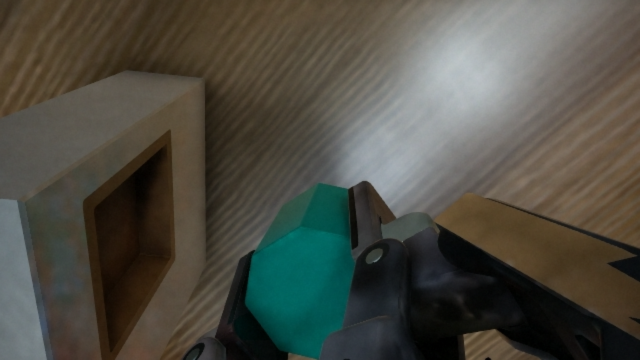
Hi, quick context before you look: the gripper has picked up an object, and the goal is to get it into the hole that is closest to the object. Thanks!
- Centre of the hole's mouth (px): (141, 238)
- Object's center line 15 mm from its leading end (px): (312, 260)
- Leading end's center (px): (265, 250)

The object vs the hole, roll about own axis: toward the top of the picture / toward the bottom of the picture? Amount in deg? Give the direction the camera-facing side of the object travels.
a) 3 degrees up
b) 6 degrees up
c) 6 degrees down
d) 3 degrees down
b

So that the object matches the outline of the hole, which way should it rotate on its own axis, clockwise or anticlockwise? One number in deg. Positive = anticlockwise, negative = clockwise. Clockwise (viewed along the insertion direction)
6
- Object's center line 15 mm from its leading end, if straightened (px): (313, 255)

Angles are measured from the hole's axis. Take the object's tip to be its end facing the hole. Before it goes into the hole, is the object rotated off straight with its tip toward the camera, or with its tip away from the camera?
It's rotated with its tip away from the camera.
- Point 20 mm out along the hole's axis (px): (214, 245)
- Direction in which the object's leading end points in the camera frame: [-0.98, -0.21, 0.06]

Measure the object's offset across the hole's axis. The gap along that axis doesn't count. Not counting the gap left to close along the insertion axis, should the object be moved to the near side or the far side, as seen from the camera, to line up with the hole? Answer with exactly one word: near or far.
near

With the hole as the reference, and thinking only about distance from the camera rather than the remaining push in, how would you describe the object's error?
Further from the camera than the target

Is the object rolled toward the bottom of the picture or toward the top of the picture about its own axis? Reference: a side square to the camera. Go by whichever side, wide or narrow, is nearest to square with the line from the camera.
Down
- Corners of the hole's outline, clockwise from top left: (93, 208), (166, 143), (171, 256), (110, 354)
